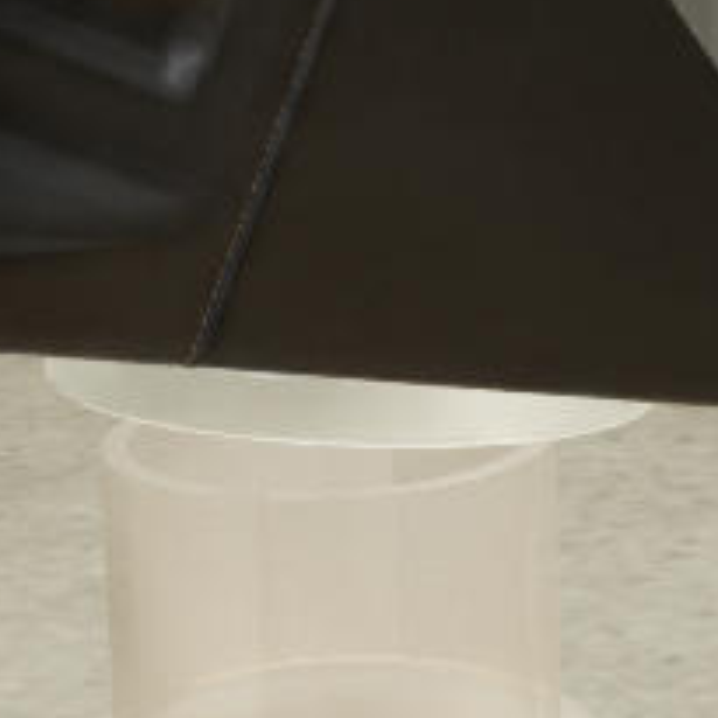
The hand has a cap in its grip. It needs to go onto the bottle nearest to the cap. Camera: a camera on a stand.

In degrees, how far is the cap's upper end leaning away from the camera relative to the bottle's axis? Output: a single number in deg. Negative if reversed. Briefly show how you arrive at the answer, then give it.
If it were straight, the cap would be seen about 76° from end-on
It's seen about 79° from end-on
Its upper end leans 79 - 76 = 3° further from the camera, so its lower end points nearer to the camera
Answer: +3
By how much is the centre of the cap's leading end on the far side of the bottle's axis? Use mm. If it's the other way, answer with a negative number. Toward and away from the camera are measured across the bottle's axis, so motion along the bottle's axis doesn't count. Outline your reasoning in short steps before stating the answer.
Lower end at [354, 383], bottle at [329, 432]
Gap along the axis ≈ 3.5 mm
Pushed straight on, it lands at [356, 447]
Its miss has a component of 16.7 px nearer to the camera
Scale that way ≈ 4.95 px/mm
Offset = 16.7 / 4.95 = 3.4 mm
Answer: -3.4
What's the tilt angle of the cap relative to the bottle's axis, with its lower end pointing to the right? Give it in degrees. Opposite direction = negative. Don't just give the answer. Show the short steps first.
Lower end at [354, 383]
10 mm back along its center line: [362, 195]
If it were straight, that would be at [347, 197]
The difference has a component of 15.0 px to the right
At about 19.03 px/mm, that's 15.0 / 19.03 = 0.8 mm
Its upper end leans asin(0.8 / 10) = 5° that way, so its lower end points to the left
Answer: -5
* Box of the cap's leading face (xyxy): [44, 332, 659, 449]
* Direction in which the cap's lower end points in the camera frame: [-0.05, 1.00, 0.07]
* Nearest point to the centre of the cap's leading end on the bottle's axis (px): [326, 369]
